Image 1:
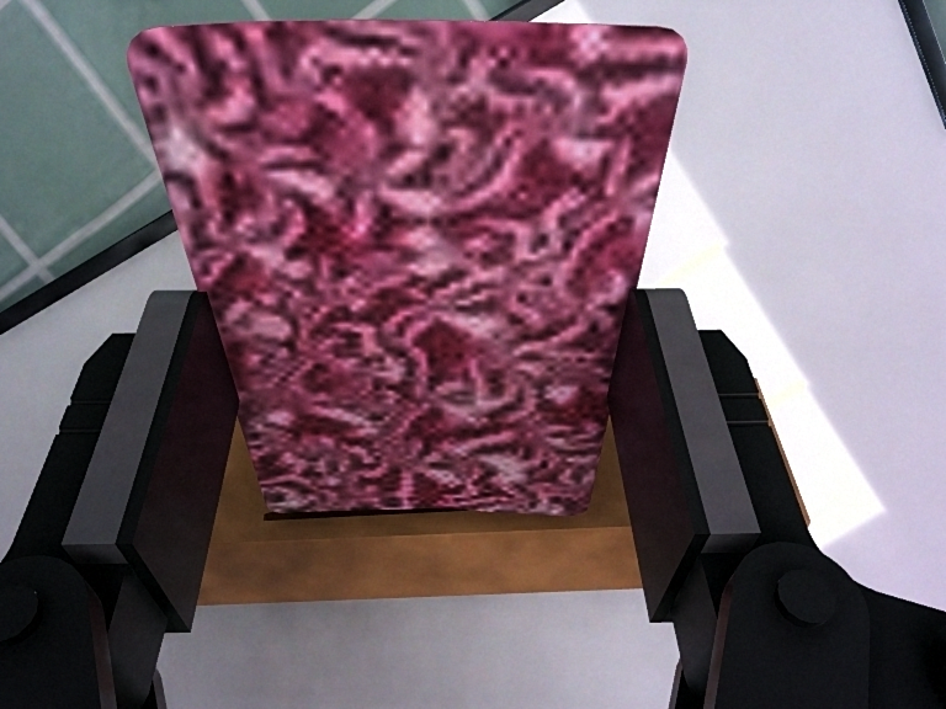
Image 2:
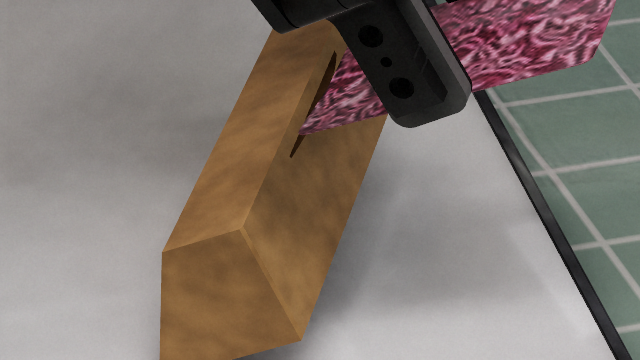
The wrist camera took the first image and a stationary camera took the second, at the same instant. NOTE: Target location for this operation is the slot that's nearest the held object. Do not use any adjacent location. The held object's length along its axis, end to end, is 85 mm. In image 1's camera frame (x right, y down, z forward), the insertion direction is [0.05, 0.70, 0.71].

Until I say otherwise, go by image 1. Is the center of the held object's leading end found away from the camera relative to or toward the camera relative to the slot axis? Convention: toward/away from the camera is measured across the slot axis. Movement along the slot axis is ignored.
toward
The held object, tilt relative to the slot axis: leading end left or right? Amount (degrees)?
left, 4°
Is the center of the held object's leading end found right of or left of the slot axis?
right
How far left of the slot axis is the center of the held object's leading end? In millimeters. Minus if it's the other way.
-2.1
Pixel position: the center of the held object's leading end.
(429, 511)
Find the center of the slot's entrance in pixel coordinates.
(416, 503)
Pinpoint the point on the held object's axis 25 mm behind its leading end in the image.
(425, 420)
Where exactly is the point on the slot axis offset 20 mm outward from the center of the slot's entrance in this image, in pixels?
(403, 437)
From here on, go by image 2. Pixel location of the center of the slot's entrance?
(316, 107)
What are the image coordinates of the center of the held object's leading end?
(326, 86)
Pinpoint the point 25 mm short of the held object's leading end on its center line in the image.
(406, 63)
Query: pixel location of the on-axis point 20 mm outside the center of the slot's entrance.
(379, 86)
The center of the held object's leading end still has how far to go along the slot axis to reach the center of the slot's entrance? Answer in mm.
7.2 mm
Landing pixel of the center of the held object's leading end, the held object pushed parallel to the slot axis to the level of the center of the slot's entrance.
(303, 93)
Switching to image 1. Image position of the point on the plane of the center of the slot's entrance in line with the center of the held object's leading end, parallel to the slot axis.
(432, 533)
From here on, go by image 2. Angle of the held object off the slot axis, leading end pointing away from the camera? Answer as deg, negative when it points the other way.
4
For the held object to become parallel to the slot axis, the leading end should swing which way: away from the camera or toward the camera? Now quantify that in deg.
toward, 4°
